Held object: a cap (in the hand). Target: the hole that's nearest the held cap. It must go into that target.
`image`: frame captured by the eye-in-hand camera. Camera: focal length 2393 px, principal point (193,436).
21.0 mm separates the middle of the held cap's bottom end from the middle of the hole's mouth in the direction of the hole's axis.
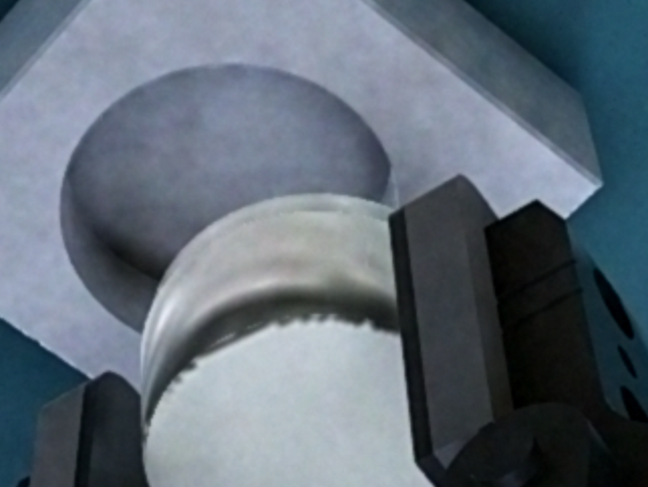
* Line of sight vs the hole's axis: 31°
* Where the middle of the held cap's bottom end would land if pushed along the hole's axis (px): (306,212)
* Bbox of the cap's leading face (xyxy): [150, 191, 478, 462]
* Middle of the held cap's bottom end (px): (313,332)
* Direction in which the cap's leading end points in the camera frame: [0.02, -0.60, 0.80]
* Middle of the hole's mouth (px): (229,215)
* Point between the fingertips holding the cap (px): (310,405)
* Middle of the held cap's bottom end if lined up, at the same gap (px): (230,335)
